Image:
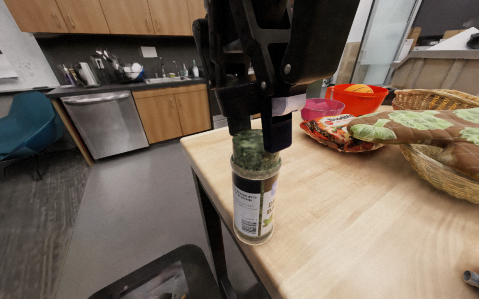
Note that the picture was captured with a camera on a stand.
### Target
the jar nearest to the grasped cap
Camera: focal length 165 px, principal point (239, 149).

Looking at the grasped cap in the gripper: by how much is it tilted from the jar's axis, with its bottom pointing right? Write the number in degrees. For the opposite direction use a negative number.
14

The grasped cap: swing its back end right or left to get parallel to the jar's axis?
right

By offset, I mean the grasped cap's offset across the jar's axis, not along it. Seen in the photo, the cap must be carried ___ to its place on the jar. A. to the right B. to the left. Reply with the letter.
A

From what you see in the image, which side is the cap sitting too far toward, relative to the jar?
The left

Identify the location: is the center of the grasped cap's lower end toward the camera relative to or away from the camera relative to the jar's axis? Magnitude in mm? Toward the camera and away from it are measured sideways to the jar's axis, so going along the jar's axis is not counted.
away, 2 mm
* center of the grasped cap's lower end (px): (252, 105)
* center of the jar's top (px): (256, 138)
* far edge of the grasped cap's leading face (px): (253, 98)
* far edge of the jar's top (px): (256, 128)
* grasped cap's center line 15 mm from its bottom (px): (247, 85)
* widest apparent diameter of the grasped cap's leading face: 65 px
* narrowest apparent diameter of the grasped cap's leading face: 16 px
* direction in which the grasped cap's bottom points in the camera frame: [0.26, 0.85, 0.46]
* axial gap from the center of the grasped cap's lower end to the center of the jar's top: 28 mm
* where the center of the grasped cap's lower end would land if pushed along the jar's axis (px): (251, 137)
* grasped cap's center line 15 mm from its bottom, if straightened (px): (252, 85)
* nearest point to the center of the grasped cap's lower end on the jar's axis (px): (257, 106)
